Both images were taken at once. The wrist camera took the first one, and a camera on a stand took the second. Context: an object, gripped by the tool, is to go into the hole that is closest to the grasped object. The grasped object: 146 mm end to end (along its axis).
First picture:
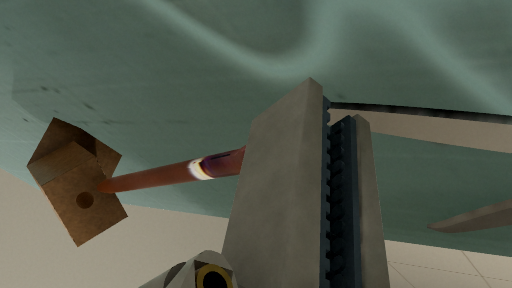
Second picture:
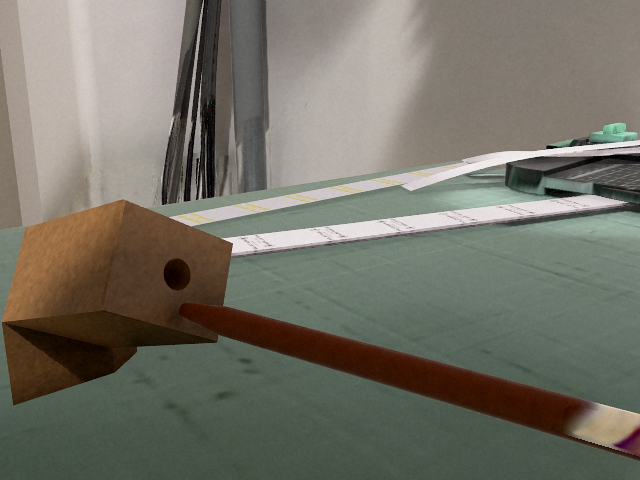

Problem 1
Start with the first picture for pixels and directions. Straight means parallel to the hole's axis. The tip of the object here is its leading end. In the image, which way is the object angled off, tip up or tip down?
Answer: Tip down
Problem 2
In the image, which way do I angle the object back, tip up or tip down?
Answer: Tip up
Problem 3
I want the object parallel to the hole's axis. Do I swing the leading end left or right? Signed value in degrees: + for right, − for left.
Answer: 6
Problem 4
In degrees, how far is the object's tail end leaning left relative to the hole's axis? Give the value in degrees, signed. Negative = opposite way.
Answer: -6
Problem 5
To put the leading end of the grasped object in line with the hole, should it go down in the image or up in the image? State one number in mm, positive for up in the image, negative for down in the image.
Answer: -5.5
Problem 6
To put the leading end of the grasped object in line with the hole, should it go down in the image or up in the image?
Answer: Down
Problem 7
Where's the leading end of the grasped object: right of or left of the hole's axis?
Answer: Right
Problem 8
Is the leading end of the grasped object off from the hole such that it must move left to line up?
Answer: Yes
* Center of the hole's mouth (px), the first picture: (85, 200)
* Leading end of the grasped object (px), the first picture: (100, 187)
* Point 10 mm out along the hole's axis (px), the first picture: (90, 205)
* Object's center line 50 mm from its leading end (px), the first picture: (145, 178)
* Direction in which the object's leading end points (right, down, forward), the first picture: [-0.56, 0.13, 0.82]
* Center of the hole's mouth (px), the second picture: (177, 274)
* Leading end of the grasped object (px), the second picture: (184, 310)
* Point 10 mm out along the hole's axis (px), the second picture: (204, 270)
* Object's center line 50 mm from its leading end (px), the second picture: (368, 360)
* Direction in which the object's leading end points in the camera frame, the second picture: [-0.81, -0.14, 0.57]
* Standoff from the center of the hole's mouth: 2.3 mm
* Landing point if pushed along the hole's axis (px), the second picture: (178, 310)
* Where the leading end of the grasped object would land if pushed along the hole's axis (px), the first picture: (99, 186)
